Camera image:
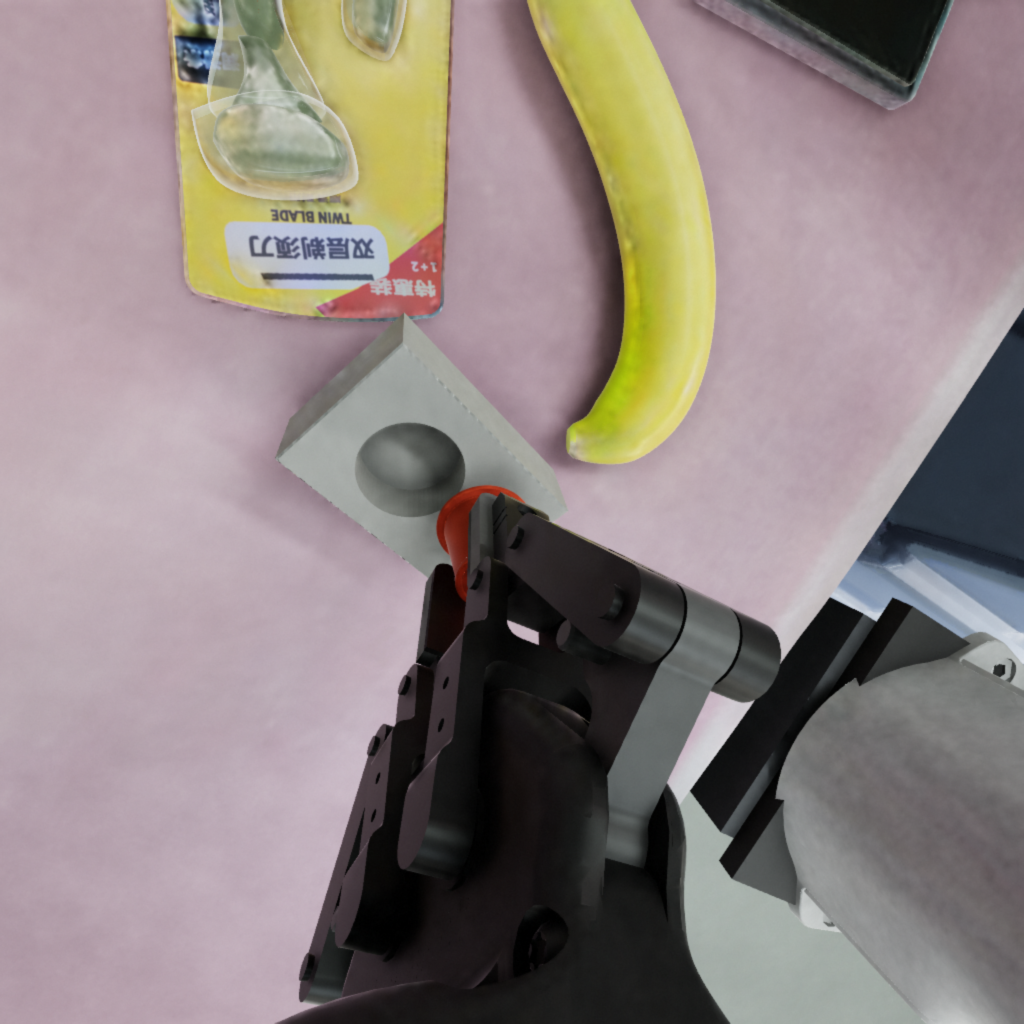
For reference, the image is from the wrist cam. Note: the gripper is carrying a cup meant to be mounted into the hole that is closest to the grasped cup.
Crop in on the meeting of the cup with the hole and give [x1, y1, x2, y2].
[330, 310, 750, 730]
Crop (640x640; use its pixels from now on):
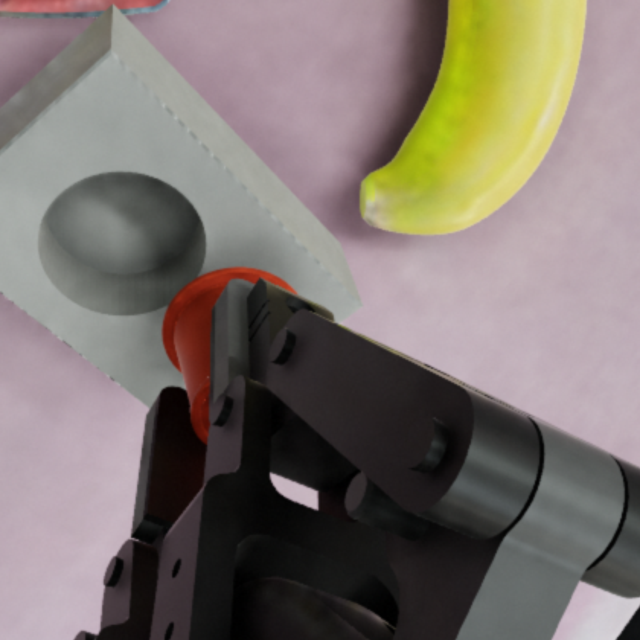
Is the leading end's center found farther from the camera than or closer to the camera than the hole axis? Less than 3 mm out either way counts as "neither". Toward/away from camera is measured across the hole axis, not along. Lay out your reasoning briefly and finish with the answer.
Leading end at (235, 327), hole at (123, 247)
Gap along the axis ≈ 7.7 mm
Pushed straight in, it lands at (232, 307)
Its miss has a component of 68.8 px farther from the camera
Scale that way ≈ 3.97 px/mm
Offset = 68.8 / 3.97 = 17.3 mm
Answer: Farther
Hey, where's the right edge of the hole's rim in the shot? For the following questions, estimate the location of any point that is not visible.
(206, 240)
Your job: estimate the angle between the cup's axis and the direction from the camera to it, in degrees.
35°
